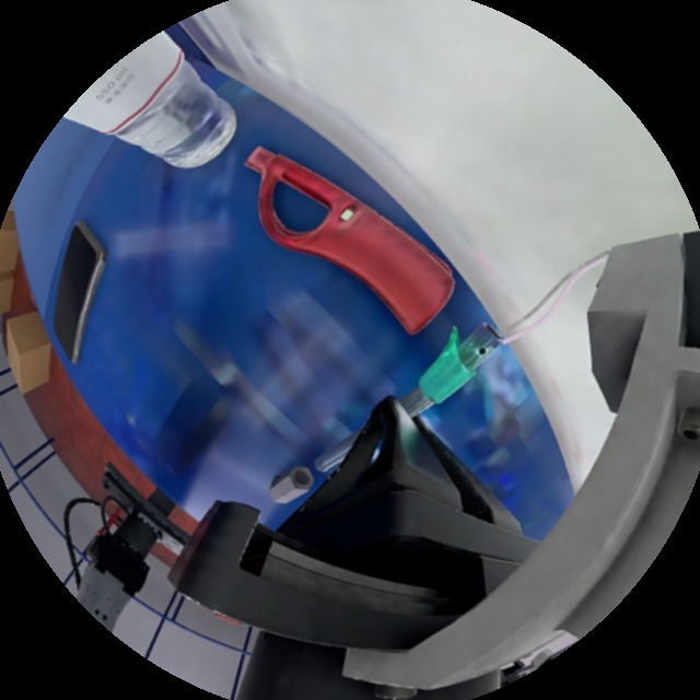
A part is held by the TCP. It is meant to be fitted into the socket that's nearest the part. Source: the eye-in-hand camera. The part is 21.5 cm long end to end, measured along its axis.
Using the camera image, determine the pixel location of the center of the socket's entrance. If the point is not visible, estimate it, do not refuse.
(302, 478)
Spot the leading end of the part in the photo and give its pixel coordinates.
(320, 465)
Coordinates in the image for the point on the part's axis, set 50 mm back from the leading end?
(365, 435)
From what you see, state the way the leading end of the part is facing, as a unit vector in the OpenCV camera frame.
[-0.55, 0.63, 0.55]
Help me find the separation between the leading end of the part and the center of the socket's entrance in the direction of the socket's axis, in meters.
0.0213 m
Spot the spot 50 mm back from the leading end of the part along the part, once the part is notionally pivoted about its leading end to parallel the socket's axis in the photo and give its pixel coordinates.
(365, 431)
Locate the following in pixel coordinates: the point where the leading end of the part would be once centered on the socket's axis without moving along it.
(315, 468)
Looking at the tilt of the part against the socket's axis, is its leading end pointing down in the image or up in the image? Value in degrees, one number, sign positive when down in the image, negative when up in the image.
-2
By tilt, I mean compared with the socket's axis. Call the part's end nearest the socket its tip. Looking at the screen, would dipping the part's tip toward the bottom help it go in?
Yes
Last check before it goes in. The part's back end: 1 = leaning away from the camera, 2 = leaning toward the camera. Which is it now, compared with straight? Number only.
2
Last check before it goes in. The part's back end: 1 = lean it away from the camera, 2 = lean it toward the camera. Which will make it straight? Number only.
1
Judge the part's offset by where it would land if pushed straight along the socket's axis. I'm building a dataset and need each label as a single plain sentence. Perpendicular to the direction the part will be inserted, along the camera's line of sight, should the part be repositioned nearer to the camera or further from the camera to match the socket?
It should be repositioned nearer to the camera.
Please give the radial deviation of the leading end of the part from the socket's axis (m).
0.0046 m
